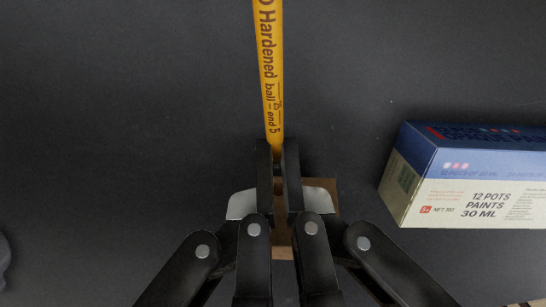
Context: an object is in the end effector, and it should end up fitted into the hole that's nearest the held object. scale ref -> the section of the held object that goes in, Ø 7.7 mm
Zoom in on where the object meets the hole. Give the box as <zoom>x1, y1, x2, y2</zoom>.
<zoom>230, 110, 330, 210</zoom>
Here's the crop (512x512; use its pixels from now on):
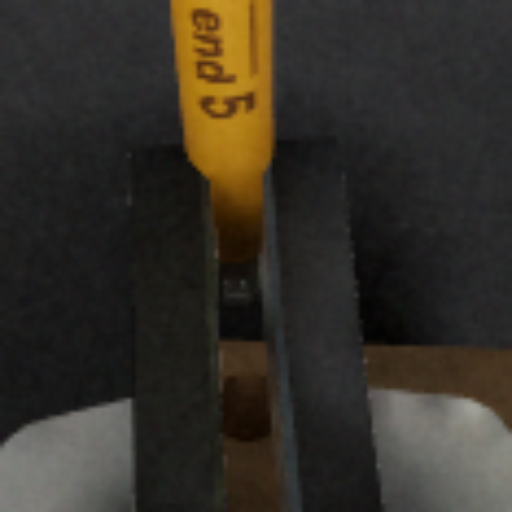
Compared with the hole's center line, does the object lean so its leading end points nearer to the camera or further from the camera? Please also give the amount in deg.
Further, 0.8°
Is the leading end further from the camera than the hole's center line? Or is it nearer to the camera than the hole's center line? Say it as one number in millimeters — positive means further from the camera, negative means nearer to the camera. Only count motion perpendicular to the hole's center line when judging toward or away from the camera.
-2
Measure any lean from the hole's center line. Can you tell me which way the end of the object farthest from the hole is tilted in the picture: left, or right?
Left
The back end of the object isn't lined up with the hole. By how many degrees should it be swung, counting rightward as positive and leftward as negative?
+3.2°
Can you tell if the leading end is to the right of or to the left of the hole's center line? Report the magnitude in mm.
Left, 2 mm
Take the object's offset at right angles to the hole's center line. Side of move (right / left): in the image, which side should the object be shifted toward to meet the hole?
Right
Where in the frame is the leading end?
[237, 288]
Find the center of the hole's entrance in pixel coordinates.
[247, 406]
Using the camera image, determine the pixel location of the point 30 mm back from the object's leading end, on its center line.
[226, 113]
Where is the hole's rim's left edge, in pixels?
[209, 404]
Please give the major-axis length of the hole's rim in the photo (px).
77 px
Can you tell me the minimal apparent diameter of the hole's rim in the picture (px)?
69 px
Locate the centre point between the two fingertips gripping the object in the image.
[231, 184]
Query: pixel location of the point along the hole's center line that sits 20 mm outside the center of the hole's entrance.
[252, 330]
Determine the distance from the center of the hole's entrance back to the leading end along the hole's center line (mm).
33 mm
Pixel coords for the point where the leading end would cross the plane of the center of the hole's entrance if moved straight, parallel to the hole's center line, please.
[230, 420]
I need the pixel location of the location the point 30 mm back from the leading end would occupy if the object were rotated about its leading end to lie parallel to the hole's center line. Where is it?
[246, 110]
